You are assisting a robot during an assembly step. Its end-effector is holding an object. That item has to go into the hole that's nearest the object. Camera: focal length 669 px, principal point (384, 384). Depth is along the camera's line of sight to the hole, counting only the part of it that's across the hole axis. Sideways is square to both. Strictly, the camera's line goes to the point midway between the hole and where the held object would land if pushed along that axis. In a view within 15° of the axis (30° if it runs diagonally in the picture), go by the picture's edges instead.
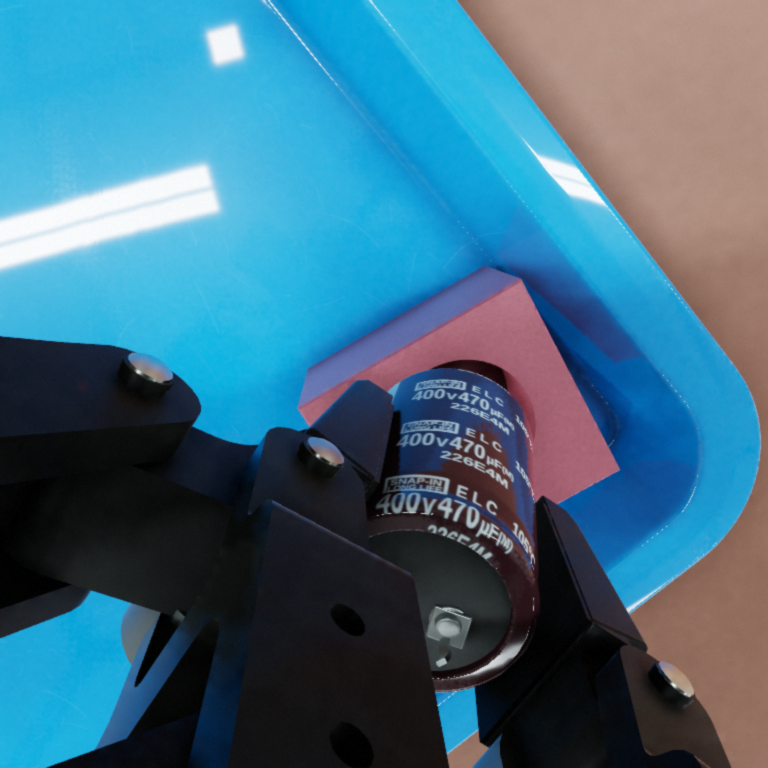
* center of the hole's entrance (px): (464, 430)
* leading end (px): (449, 441)
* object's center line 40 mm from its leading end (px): (424, 576)
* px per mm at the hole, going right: 4.5
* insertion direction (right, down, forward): [-0.05, -0.24, 0.97]
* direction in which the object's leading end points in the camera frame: [0.18, -0.40, 0.90]
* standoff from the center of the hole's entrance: 20 mm
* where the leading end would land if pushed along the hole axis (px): (436, 412)
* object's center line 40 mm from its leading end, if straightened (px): (492, 536)
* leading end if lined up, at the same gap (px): (480, 461)
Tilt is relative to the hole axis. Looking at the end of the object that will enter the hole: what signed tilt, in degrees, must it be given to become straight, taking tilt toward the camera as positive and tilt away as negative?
-3°
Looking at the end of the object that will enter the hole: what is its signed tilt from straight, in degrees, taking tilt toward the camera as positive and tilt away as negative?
3°
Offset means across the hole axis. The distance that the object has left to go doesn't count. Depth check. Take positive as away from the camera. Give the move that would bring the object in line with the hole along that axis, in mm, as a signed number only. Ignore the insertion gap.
+7
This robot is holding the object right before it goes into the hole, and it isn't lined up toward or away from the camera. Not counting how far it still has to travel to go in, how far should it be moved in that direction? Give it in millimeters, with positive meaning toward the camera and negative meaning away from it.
-7 mm
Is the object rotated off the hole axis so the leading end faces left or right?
right
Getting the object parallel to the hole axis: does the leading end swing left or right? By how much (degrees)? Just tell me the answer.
left, 16 degrees
